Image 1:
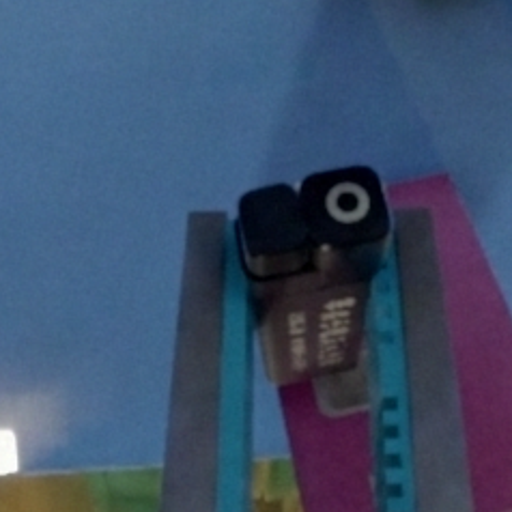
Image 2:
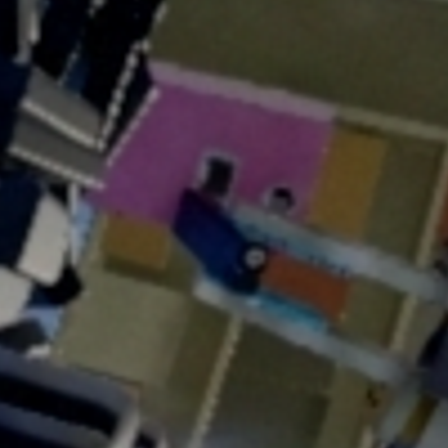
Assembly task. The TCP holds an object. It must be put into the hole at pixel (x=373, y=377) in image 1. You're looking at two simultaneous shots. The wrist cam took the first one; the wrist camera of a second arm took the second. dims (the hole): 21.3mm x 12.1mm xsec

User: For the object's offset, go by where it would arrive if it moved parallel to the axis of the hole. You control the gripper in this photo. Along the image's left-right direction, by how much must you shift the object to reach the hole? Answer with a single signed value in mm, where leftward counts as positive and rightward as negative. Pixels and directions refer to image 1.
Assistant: -12.4 mm

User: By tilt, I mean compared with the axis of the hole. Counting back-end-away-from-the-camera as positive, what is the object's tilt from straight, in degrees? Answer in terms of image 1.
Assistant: -22 degrees

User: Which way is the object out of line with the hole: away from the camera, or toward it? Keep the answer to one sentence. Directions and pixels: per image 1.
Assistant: It is out of line away from the camera.

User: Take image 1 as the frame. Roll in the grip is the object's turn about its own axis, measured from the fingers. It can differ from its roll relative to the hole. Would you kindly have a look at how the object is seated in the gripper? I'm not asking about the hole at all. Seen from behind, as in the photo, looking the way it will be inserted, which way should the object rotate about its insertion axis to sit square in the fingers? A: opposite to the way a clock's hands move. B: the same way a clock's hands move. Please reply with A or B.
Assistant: B

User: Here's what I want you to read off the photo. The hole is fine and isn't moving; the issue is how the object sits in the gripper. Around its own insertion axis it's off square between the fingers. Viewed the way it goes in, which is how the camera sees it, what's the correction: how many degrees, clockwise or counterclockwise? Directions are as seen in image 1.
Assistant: 10 degrees clockwise

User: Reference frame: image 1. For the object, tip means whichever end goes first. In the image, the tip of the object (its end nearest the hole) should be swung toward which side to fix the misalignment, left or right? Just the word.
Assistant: right

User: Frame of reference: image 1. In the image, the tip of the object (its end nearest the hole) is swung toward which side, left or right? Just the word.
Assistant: left

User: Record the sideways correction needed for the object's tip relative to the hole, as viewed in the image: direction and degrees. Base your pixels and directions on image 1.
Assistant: Right, 4°
